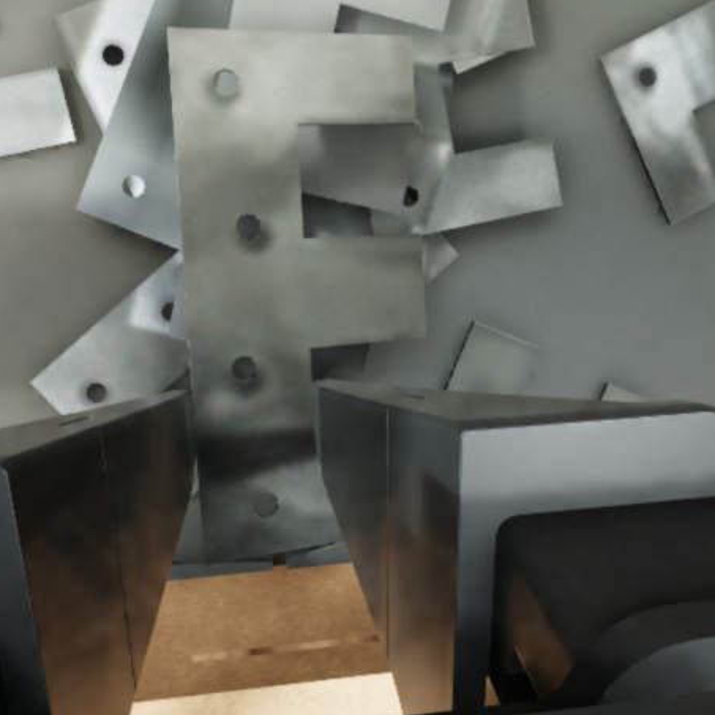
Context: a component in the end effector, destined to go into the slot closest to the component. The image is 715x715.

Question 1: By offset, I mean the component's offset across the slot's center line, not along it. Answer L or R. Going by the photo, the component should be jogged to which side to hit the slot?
L
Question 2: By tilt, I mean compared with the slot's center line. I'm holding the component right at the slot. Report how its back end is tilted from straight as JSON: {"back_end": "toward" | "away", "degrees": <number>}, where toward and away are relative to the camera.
{"back_end": "away", "degrees": 2}
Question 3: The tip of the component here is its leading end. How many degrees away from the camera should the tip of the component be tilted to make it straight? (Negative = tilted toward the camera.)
2°
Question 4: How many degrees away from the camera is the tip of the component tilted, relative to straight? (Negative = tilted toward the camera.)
-2°
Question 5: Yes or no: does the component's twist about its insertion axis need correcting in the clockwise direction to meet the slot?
Yes
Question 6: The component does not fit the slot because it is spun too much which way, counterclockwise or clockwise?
counterclockwise
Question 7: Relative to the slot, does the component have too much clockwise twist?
No.
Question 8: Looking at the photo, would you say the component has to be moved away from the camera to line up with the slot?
Yes
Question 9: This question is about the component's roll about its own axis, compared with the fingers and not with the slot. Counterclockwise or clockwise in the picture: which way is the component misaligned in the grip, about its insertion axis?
counterclockwise
